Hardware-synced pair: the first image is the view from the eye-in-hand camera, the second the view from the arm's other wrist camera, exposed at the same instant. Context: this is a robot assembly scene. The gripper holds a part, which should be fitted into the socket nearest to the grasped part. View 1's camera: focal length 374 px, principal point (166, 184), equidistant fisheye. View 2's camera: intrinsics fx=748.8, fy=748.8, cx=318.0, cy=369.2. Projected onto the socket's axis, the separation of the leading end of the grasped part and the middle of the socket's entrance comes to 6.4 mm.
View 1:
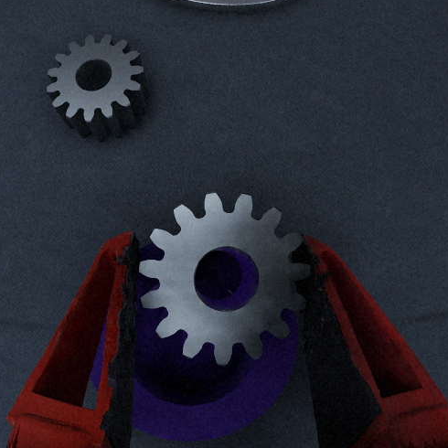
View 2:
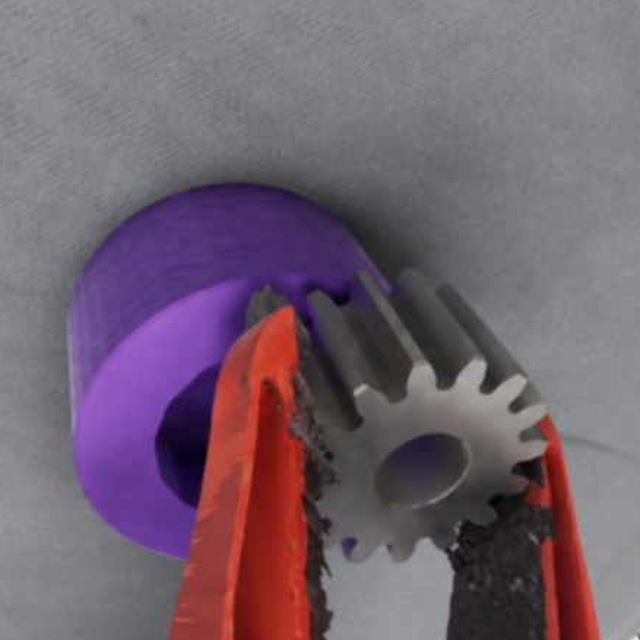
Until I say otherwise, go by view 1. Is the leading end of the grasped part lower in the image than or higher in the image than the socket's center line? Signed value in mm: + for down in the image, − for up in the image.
-23.0
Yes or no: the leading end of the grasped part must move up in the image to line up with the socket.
No
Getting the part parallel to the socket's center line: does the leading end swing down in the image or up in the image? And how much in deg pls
Down, 0.7 degrees
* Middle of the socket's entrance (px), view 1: (191, 345)
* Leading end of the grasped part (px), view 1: (217, 275)
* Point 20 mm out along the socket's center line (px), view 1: (193, 360)
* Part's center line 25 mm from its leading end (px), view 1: (226, 278)
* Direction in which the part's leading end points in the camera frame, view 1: [0.05, 0.20, 0.98]
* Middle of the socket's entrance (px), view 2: (268, 438)
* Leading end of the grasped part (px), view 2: (368, 372)
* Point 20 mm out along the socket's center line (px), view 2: (295, 514)
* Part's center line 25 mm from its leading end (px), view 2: (421, 469)
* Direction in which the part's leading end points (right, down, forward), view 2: [-0.27, -0.59, 0.76]
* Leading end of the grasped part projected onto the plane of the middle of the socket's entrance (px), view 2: (356, 352)
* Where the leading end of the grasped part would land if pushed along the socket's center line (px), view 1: (215, 274)
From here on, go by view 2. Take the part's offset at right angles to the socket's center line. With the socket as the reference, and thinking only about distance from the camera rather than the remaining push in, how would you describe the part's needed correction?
Further from the camera
